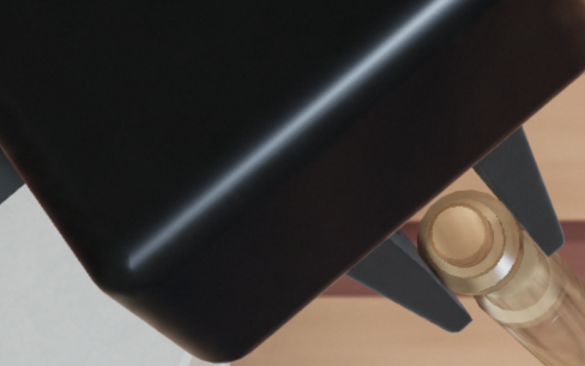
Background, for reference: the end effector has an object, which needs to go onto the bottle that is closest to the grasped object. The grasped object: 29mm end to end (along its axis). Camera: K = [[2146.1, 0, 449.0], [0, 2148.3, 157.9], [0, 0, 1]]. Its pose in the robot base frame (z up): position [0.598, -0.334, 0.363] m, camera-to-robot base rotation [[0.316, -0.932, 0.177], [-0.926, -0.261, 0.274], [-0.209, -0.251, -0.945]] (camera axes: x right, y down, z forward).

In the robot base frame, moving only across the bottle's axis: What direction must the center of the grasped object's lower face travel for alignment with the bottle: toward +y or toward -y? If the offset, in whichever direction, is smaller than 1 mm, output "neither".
-y
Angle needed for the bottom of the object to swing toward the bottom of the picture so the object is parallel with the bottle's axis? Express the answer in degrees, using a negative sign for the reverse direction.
+9
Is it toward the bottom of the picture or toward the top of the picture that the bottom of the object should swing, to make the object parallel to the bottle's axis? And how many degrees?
down, 9 degrees
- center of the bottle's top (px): (501, 261)
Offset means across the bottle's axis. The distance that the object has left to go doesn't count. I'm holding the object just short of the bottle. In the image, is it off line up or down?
up
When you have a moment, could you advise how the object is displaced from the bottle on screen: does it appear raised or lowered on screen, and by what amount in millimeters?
Raised, 1.9 mm
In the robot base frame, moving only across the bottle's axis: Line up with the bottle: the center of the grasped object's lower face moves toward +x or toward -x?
-x
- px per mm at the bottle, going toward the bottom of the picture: 6.9
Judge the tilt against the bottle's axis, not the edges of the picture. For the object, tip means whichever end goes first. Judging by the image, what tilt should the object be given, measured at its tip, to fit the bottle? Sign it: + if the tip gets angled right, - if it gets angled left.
7°
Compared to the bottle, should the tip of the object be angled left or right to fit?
Right.
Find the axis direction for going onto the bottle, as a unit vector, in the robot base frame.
[0.00, 0.00, -1.00]
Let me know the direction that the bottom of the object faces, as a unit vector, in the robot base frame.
[0.11, 0.17, -0.98]
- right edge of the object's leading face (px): (524, 244)
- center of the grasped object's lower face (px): (475, 246)
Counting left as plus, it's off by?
3.4 mm
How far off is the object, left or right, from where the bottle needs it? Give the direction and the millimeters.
3.4 mm left
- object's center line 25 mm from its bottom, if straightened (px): (437, 206)
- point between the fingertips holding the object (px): (496, 270)
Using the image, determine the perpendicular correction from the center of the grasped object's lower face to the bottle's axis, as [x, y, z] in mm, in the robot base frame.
[-0.7, -3.9, 0.0]
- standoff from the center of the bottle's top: 2.0 mm
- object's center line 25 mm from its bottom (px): (461, 234)
